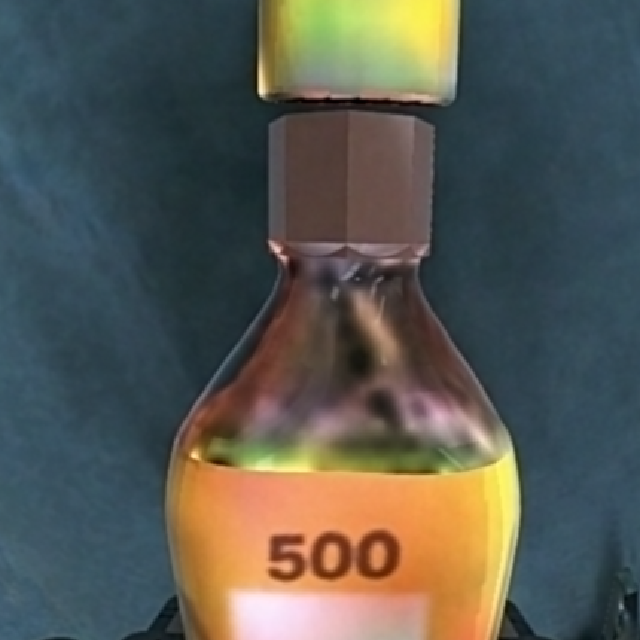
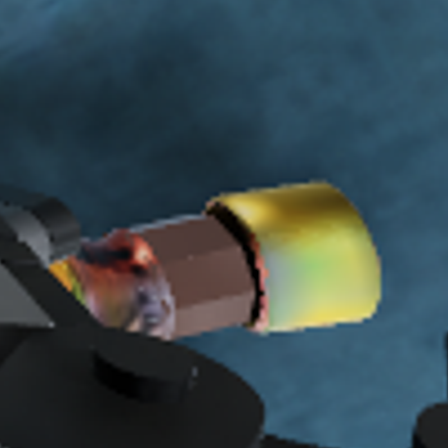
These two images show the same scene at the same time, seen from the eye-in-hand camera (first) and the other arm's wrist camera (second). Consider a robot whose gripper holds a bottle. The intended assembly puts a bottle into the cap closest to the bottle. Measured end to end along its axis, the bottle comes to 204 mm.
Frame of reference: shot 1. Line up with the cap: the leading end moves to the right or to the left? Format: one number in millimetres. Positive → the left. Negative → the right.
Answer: -0.9

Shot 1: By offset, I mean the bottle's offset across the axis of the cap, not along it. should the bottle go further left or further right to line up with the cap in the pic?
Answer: further right

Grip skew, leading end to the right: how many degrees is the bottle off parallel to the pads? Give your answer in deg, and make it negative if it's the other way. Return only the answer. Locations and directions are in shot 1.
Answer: 0

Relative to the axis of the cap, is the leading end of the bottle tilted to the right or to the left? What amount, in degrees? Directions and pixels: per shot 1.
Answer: 0 deg

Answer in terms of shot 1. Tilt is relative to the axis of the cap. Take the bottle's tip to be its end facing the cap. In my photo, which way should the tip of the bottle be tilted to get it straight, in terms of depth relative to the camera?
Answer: Toward the camera

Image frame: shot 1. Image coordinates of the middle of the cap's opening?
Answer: x=357, y=100

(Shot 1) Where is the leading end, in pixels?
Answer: x=351, y=122

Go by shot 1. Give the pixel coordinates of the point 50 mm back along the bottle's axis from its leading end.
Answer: x=346, y=398

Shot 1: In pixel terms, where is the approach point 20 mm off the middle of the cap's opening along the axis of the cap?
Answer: x=354, y=210

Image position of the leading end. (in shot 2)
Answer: x=218, y=267

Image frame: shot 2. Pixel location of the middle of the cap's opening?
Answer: x=231, y=265

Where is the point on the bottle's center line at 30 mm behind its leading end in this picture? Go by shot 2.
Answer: x=102, y=293

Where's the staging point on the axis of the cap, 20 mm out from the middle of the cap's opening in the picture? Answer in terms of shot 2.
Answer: x=148, y=276

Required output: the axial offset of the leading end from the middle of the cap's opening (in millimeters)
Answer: 4.0 mm

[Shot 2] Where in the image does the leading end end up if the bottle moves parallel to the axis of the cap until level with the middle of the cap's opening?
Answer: x=235, y=265

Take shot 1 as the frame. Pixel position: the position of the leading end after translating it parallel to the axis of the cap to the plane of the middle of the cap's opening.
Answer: x=351, y=100

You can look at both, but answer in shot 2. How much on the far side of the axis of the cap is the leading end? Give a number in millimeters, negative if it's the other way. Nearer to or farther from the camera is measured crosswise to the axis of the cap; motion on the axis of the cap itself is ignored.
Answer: -2.0
